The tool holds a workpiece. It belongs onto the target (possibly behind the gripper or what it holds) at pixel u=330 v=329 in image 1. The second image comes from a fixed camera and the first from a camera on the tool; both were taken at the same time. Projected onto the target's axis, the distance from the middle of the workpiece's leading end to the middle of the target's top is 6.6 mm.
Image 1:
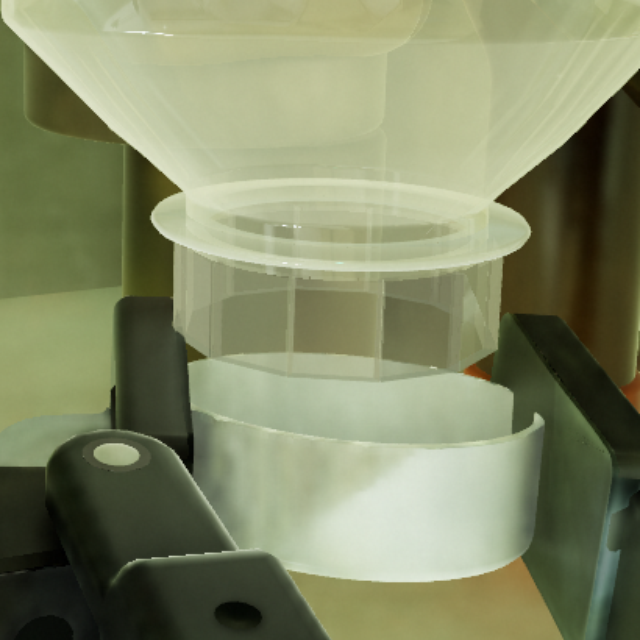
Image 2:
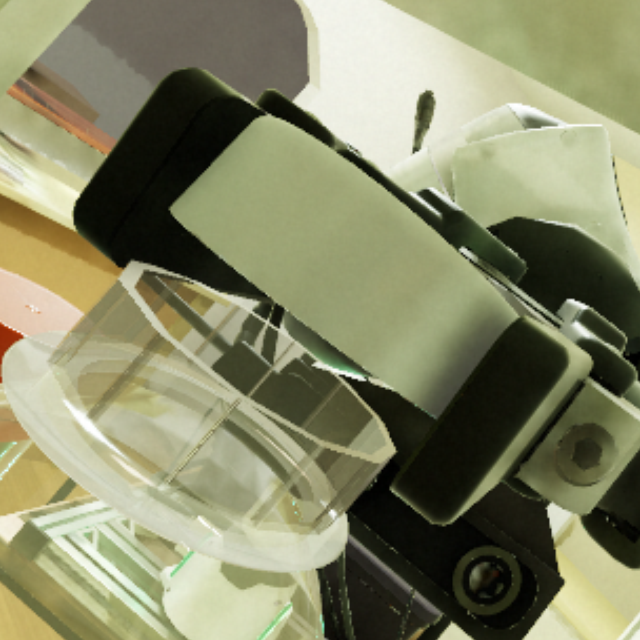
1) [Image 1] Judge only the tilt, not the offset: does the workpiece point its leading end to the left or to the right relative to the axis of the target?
Right
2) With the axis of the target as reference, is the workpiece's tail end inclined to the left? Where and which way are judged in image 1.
Yes
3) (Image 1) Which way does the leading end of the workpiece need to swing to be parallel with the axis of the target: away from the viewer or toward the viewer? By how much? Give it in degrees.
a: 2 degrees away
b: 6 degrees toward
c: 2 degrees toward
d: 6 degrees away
b
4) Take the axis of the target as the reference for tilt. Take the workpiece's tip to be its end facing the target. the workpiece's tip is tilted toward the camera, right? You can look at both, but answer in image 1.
no
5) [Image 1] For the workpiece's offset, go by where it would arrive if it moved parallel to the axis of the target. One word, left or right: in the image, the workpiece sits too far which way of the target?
right
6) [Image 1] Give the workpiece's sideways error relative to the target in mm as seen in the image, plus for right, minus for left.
+2.2 mm
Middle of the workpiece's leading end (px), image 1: (349, 393)
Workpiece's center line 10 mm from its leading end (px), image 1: (342, 482)
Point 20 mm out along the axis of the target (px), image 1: (324, 500)
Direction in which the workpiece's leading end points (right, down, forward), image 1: [0.04, -0.99, -0.11]
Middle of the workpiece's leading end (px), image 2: (331, 331)
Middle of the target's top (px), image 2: (273, 362)
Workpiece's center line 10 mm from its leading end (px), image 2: (386, 266)
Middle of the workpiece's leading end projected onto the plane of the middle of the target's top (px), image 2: (294, 374)
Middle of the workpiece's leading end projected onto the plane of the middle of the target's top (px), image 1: (351, 334)
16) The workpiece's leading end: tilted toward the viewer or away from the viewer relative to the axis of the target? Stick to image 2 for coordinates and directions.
Toward
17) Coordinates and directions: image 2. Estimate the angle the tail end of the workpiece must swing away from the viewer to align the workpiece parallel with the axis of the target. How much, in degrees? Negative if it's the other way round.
-6
